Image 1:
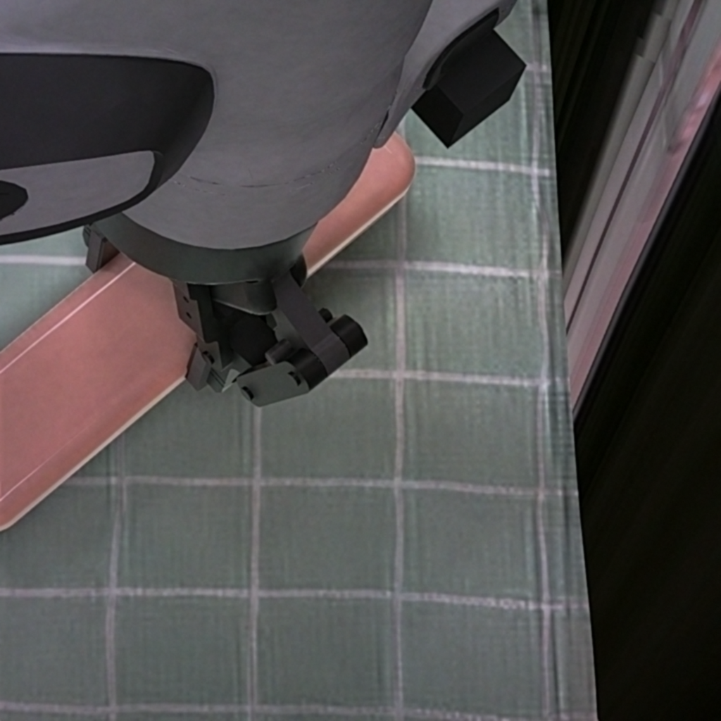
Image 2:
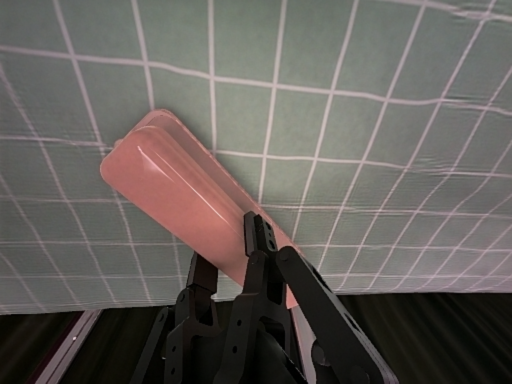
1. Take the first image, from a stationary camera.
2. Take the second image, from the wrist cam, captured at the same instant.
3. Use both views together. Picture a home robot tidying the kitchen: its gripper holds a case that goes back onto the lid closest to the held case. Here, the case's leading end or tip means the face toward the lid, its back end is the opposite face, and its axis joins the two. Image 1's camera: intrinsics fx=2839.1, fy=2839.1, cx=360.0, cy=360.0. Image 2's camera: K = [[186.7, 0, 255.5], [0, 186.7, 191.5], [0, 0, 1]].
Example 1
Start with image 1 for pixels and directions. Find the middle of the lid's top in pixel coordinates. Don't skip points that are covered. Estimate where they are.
[151, 320]

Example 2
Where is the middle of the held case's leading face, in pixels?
[166, 310]

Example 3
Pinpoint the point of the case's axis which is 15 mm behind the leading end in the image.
[165, 299]

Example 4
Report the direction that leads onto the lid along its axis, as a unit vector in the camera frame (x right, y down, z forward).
[-0.04, 0.29, 0.96]

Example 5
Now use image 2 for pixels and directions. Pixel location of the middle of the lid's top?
[232, 217]

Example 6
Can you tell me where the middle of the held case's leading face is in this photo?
[231, 233]

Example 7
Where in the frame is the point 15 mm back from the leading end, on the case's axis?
[229, 246]

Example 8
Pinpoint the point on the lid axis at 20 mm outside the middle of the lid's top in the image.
[231, 233]

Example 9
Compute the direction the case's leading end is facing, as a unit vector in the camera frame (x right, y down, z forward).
[0.00, -0.50, 0.86]

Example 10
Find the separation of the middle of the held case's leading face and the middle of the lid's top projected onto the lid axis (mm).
13.1

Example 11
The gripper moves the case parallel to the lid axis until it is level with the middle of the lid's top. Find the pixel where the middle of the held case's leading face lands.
[231, 222]

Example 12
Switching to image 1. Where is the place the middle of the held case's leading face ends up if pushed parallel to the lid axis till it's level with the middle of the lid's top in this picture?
[167, 322]

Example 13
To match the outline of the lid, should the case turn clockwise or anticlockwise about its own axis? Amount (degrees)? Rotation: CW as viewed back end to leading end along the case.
0°

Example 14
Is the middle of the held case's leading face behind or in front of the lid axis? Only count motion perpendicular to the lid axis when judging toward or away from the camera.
In front

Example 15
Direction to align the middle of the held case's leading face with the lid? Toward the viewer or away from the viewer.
Away

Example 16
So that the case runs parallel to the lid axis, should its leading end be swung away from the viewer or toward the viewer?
Toward

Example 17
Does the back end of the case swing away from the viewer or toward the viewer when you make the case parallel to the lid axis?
Away

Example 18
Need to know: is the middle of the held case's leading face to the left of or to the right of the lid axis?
Right

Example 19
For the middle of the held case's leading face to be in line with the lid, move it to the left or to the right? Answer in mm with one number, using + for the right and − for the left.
-5.4

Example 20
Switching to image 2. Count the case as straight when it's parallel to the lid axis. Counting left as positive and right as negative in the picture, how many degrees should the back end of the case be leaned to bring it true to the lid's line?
-4°
